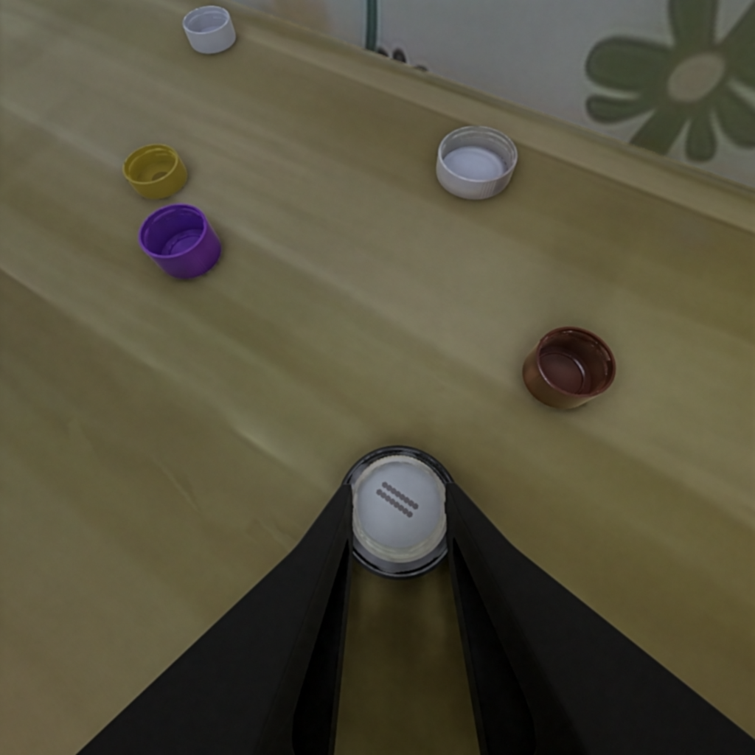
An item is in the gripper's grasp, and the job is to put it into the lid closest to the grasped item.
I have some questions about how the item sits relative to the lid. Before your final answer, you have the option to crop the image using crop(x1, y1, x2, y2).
crop(220, 370, 500, 650)
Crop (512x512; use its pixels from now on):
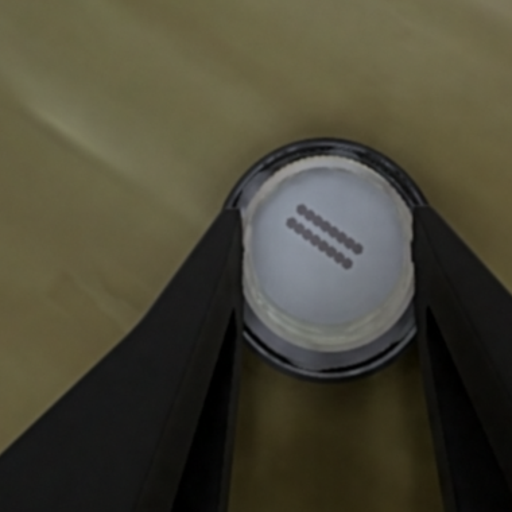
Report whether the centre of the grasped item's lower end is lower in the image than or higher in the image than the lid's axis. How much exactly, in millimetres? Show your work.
Leading end at [326, 240], lid at [326, 253]
Gap along the axis ≈ 5.4 mm
Pushed straight in, it lands at [325, 241]
Its miss has a component of 11.9 px up in the image
Scale that way ≈ 5.67 px/mm
Offset = 11.9 / 5.67 = 2.1 mm
=> higher, 2.1 mm
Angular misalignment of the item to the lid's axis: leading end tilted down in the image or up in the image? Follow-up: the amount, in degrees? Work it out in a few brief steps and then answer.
Leading end at [326, 240]
10 mm back along its center line: [327, 252]
If it were straight, that would be at [327, 239]
The difference has a component of 13.6 px down in the image
At about 6.42 px/mm, that's 13.6 / 6.42 = 2.1 mm
Its rear end leans asin(2.1 / 10) = 12° that way, so its leading end points up in the image
=> up, 12°
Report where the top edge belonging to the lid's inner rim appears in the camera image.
[324, 142]
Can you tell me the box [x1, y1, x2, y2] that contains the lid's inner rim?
[216, 142, 436, 377]
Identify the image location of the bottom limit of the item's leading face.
[327, 329]
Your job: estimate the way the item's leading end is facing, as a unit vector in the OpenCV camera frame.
[0.04, 0.14, 0.99]
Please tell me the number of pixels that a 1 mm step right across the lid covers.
5.4
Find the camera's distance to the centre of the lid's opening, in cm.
13.0 cm
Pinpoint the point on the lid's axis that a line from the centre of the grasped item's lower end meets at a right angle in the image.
[327, 252]
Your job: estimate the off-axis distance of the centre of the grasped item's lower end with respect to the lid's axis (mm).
2.1 mm
